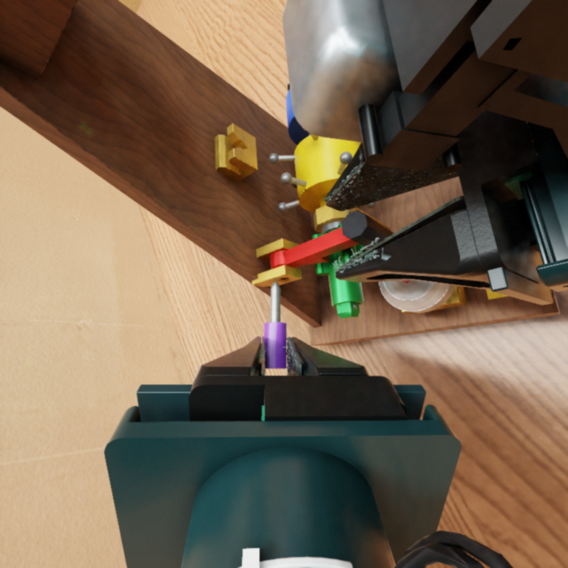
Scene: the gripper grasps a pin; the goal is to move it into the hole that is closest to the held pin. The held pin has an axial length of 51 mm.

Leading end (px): (275, 282)
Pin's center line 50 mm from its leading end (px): (274, 366)
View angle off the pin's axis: 76°
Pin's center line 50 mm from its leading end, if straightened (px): (282, 366)
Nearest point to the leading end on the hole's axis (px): (284, 281)
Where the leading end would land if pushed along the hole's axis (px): (275, 280)
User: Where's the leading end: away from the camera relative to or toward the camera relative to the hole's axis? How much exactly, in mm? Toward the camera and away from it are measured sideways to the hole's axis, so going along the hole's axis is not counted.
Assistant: Unclear from this view: probably between 8 mm toward and 3 mm away. I'd look again from closer, or from another side.
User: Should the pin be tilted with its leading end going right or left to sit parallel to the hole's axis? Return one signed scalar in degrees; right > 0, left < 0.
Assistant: -5
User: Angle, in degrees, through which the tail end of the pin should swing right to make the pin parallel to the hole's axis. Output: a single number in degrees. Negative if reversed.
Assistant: 5
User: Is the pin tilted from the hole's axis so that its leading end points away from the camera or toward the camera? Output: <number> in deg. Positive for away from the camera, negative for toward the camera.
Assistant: -1
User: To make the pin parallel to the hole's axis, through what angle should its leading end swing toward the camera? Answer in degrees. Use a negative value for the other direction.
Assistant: -1
